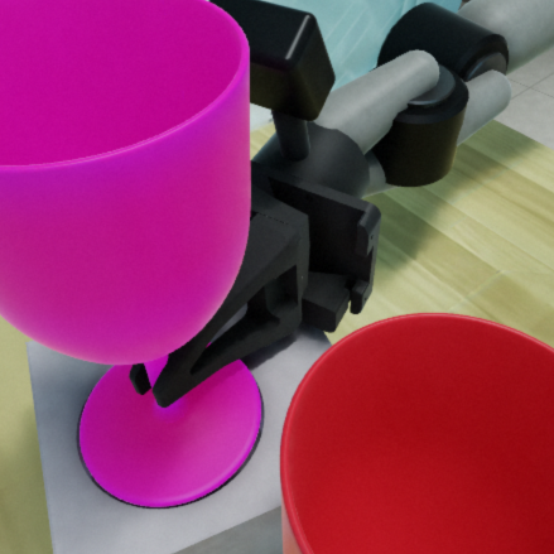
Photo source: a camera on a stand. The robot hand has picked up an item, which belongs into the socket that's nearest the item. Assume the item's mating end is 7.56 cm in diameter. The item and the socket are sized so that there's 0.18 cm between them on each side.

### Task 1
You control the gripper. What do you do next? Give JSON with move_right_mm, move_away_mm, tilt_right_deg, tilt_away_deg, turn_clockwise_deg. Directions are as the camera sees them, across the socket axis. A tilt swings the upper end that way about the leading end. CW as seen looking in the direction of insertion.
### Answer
{"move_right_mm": 0.0, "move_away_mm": 1.6, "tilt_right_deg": 3, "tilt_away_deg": 3, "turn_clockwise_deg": 0}
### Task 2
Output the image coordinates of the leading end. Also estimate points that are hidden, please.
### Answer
[172, 415]
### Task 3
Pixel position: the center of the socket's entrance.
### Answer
[172, 415]
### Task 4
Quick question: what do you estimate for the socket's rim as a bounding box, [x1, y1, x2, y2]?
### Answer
[76, 342, 264, 508]
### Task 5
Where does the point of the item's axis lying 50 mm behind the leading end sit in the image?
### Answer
[153, 349]
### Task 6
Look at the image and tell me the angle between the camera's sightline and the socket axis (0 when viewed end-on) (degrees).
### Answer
32 deg
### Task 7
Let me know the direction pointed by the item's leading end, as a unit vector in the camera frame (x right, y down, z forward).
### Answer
[-0.02, 0.71, 0.70]
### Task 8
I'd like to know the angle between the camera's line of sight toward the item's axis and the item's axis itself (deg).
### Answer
29 deg
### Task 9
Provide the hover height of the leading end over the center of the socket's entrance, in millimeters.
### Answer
2.8 mm
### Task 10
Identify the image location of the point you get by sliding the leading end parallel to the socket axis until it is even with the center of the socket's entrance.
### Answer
[173, 418]
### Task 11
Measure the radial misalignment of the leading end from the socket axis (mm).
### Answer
1.6 mm
